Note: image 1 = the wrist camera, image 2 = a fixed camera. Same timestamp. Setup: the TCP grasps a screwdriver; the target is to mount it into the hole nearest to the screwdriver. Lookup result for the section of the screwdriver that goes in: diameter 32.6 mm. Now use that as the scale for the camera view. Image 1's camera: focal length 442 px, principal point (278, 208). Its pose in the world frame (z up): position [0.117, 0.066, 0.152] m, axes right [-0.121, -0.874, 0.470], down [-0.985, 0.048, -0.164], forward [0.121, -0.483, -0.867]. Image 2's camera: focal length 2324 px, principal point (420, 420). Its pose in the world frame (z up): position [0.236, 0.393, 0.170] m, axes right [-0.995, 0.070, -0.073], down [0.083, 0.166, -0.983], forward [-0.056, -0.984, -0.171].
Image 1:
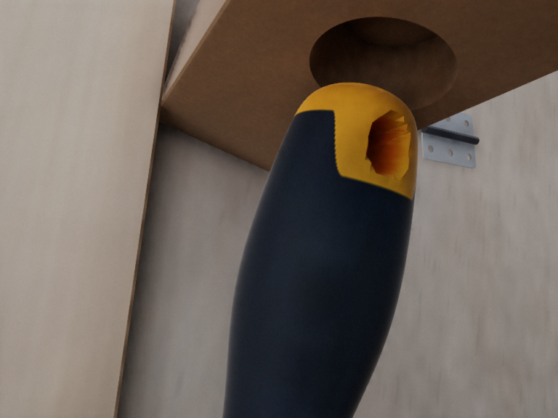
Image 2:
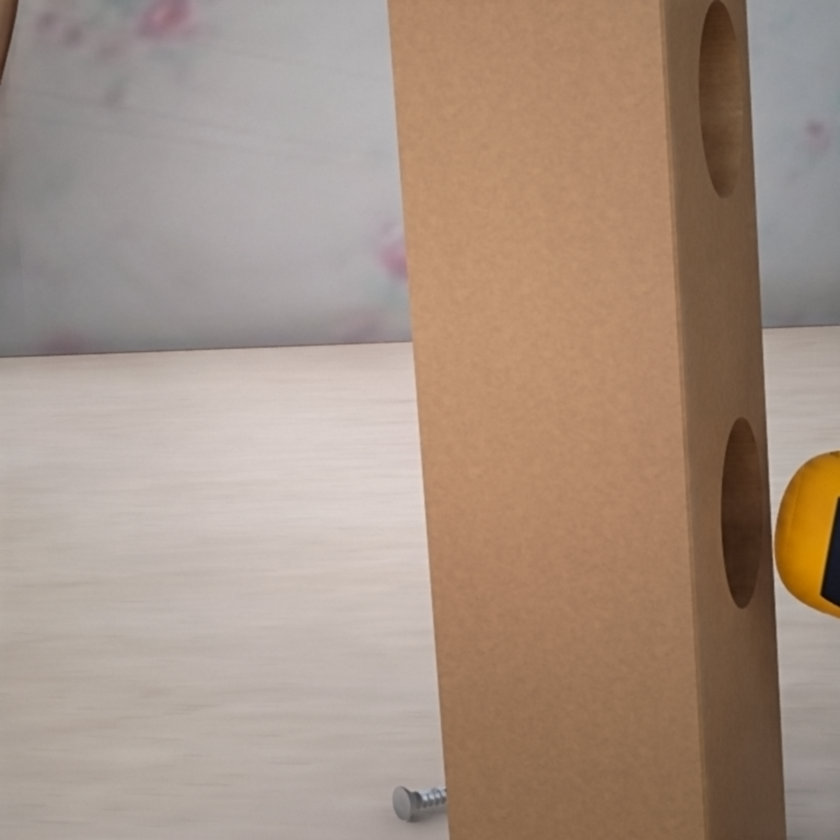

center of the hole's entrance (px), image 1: (379, 71)
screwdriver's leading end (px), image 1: (363, 92)
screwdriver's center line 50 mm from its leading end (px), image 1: (309, 309)
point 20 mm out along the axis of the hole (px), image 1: (363, 147)
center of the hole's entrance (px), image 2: (742, 512)
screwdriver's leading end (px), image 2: (777, 519)
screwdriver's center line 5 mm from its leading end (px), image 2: (805, 525)
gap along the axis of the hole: 6.7 mm
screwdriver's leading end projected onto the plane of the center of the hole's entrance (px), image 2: (739, 519)
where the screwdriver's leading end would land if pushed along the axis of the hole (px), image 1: (369, 67)

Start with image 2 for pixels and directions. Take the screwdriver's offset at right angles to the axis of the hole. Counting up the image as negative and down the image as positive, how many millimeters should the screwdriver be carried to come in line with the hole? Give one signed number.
-1.2 mm

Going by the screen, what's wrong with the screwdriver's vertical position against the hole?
It's low

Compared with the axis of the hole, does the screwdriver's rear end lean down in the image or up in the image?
down

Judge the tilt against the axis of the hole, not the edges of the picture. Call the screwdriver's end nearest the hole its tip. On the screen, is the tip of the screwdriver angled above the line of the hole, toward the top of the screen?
Yes

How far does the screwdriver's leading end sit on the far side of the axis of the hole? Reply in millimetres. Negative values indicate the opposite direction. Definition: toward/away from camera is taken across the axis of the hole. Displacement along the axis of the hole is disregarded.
-2.3

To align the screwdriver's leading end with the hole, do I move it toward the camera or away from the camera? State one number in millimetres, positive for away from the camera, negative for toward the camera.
2.3

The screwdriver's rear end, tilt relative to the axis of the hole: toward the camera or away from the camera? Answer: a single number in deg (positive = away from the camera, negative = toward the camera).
9

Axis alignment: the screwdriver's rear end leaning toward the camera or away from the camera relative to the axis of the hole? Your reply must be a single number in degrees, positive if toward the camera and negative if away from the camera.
-9
